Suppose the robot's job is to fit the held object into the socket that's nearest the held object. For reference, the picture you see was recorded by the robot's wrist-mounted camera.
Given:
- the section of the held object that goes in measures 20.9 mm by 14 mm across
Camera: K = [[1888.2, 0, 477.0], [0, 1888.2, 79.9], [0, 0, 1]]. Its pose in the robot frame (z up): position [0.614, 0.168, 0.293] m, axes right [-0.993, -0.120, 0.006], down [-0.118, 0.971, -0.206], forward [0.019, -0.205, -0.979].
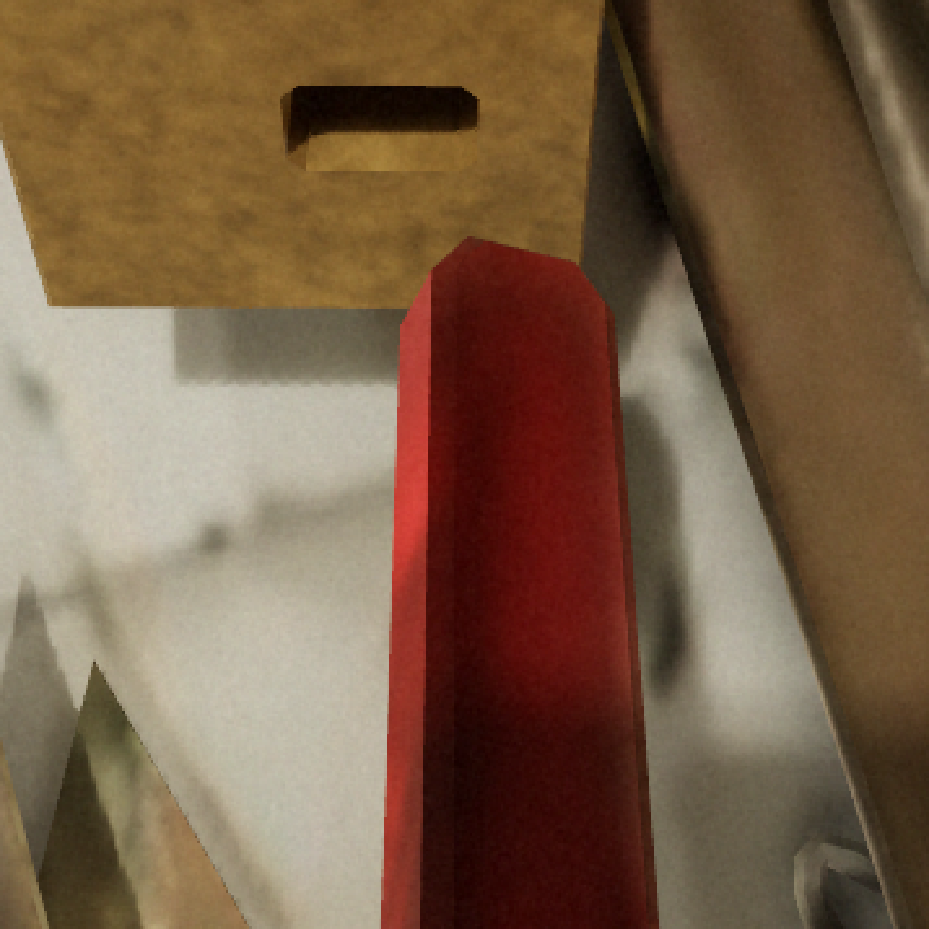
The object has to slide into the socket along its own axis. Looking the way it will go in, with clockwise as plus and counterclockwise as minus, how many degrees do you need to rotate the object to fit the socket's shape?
-20°
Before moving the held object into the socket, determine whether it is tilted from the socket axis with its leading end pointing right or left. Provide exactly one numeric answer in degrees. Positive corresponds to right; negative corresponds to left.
1
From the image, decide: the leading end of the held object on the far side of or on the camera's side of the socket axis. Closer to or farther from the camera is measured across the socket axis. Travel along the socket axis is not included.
Far side
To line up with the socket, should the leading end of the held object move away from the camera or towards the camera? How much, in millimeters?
Towards, 6 mm
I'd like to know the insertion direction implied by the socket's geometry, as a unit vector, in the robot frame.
[0.11, -0.87, -0.49]
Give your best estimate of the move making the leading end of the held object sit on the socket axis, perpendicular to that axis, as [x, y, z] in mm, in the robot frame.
[14.2, -1.1, 5.1]
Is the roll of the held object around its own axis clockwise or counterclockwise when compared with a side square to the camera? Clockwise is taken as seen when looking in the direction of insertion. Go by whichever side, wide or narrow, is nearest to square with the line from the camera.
Clockwise
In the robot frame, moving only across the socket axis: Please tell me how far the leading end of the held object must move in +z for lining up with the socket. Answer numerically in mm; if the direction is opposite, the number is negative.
5
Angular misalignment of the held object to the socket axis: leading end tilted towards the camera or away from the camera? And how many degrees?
Away, 5°
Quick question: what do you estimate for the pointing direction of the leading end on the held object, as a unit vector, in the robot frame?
[0.09, -0.82, -0.57]
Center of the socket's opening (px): x=381, y=129
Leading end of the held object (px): x=506, y=277
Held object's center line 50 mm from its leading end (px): x=510, y=702
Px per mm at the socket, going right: 8.9
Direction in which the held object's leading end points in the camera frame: [0.00, -0.69, 0.72]
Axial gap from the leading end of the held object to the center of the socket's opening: 16 mm
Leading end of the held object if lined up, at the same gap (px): x=376, y=245
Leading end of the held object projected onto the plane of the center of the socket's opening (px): x=504, y=161
